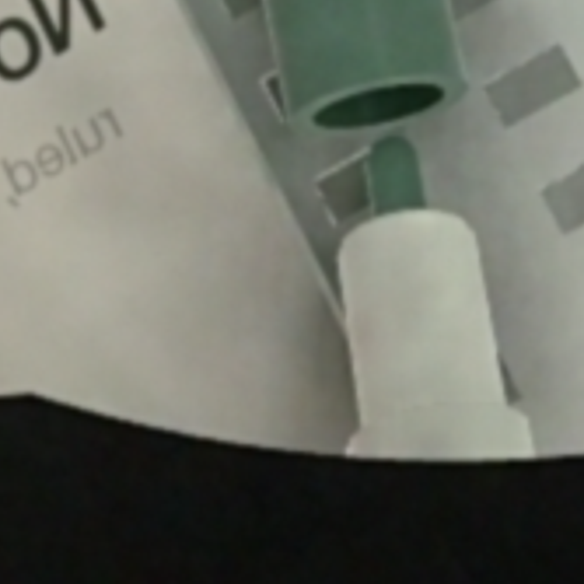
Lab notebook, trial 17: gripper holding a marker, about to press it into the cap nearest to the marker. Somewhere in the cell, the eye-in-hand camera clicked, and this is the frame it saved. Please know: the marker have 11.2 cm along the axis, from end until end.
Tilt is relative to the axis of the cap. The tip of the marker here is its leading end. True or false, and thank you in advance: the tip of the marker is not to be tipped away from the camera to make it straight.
True
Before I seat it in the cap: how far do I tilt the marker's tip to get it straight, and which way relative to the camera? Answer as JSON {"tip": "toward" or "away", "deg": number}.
{"tip": "toward", "deg": 16}
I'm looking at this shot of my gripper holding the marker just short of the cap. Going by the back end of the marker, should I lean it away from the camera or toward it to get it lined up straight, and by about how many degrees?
Away from the camera, 16°
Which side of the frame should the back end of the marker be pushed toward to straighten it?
Right
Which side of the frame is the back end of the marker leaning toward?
Left
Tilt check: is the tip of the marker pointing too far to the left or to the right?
right
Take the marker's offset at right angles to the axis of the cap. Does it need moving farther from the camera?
Yes.
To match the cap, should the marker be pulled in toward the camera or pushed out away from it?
Pushed out
